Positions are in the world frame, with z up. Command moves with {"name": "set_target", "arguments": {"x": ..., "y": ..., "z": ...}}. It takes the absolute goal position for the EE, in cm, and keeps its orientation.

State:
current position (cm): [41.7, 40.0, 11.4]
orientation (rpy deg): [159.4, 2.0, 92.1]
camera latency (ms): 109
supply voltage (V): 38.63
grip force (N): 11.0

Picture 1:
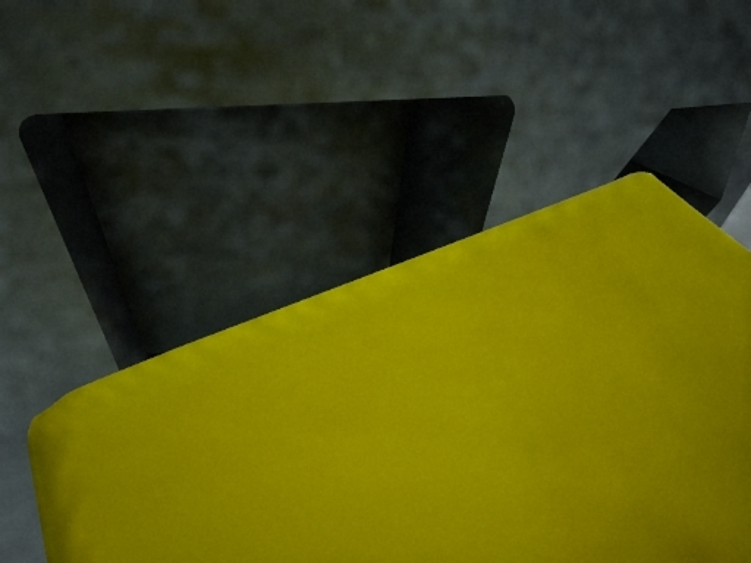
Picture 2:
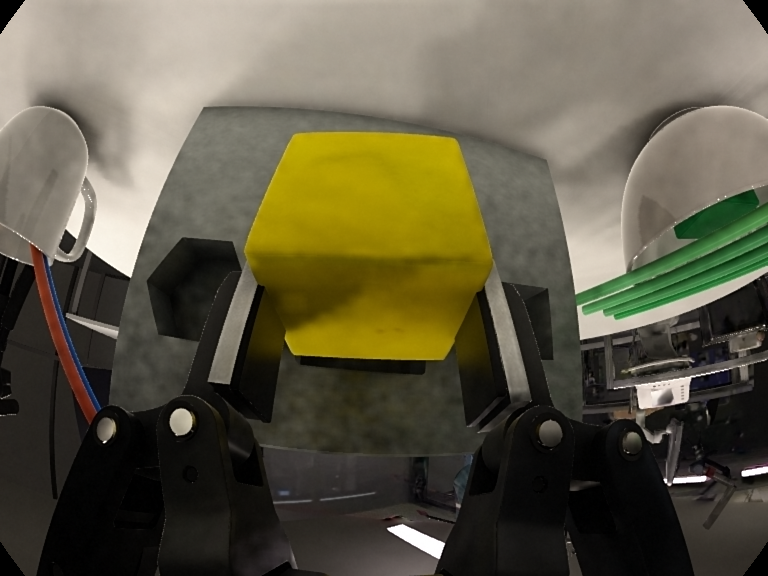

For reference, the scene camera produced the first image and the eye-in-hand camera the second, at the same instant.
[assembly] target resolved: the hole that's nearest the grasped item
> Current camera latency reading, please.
109 ms
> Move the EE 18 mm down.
{"name": "set_target", "arguments": {"x": 41.7, "y": 40.0, "z": 9.6}}
